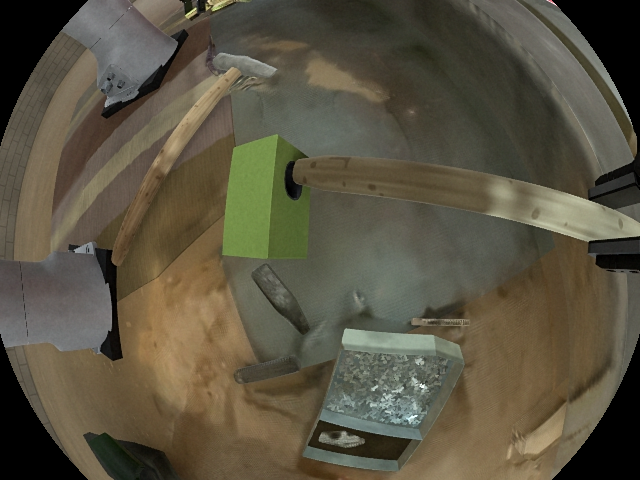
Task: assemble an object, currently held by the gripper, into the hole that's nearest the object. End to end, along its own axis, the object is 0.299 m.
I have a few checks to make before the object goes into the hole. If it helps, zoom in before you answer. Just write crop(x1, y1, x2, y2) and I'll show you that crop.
crop(250, 80, 410, 240)
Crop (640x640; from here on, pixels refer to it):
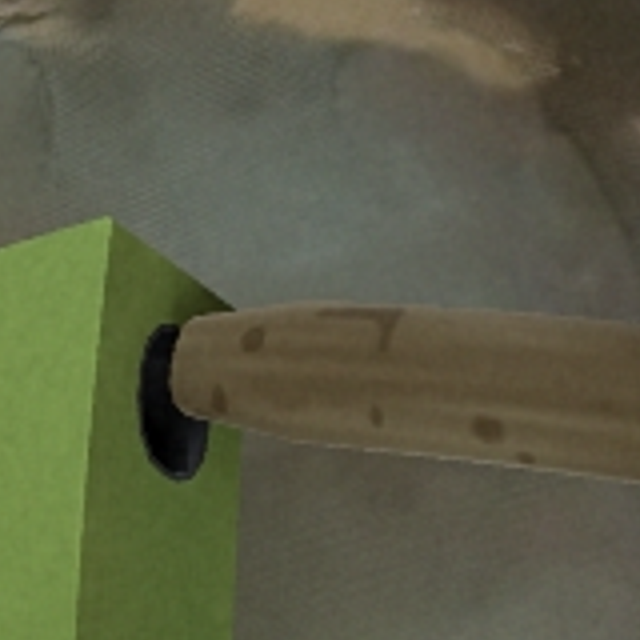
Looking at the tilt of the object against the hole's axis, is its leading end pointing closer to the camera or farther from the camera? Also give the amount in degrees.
farther, 3°
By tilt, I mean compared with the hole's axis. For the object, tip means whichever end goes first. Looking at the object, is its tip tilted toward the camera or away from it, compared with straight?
away
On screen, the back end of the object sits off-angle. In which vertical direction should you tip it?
Up
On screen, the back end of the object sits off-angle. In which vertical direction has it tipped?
Down
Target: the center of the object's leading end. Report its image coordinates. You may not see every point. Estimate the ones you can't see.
[195, 366]
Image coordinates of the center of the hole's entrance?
[176, 402]
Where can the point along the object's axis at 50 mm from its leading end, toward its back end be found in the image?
[511, 385]
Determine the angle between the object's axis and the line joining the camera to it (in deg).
56°
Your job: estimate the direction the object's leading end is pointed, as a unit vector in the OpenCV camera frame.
[-0.88, -0.18, 0.45]
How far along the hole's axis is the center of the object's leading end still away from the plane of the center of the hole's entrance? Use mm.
4 mm
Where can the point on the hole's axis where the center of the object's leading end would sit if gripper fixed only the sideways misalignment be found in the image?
[196, 399]
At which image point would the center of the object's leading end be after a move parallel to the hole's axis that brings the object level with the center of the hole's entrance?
[175, 369]
